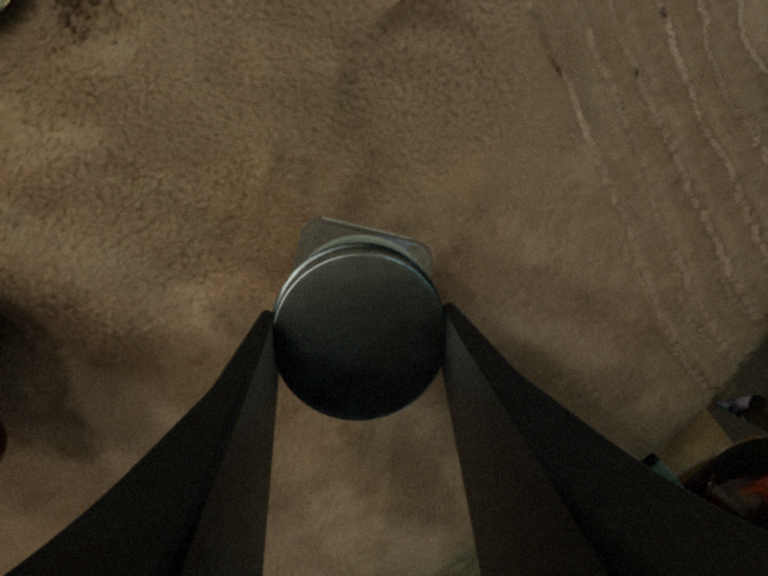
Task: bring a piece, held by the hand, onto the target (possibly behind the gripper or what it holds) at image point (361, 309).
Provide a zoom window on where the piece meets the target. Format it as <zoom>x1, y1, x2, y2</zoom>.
<zoom>220, 90, 540, 410</zoom>
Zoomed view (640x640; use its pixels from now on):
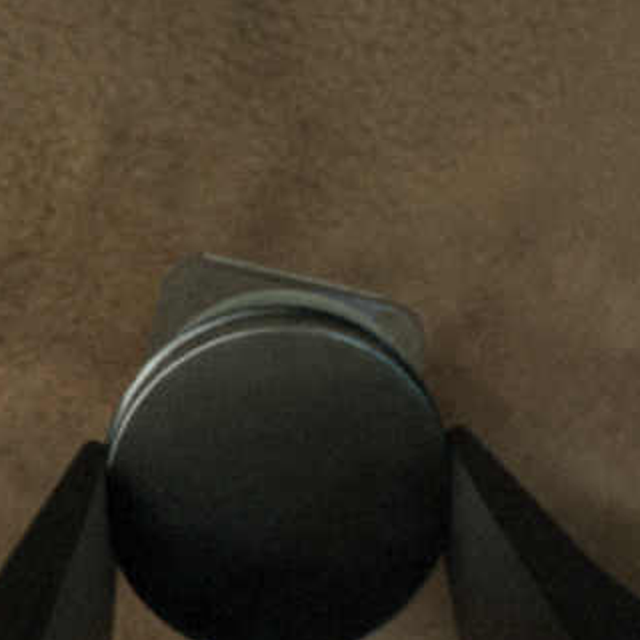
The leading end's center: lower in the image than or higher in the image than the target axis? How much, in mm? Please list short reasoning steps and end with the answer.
Leading end at (277, 474), target at (283, 438)
Gap along the axis ≈ 4.7 mm
Pushed straight on, it lands at (275, 467)
Its miss has a component of 29.4 px down in the image
Scale that way ≈ 7.49 px/mm
Offset = 29.4 / 7.49 = 3.9 mm
Answer: lower, 3.9 mm
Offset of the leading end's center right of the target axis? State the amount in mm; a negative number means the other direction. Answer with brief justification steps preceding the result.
Leading end at (277, 474), target at (283, 438)
Gap along the axis ≈ 4.7 mm
Pushed straight on, it lands at (275, 467)
Its miss has a component of 8.6 px left
Scale that way ≈ 7.61 px/mm
Offset = 8.6 / 7.61 = 1.1 mm
Answer: -1.1
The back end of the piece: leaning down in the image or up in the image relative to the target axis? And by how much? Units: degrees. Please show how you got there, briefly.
Leading end at (277, 474)
10 mm back along its center line: (281, 498)
If it were straight, that would be at (283, 492)
The difference has a component of 6.6 px down in the image
At about 8.27 px/mm, that's 6.6 / 8.27 = 0.8 mm
Its back end leans asin(0.8 / 10) = 5° that way, so its leading end points up in the image
Answer: down, 5 degrees
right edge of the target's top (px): (429, 435)
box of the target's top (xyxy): [134, 291, 427, 581]
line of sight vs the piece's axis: 17 degrees
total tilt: 5 degrees
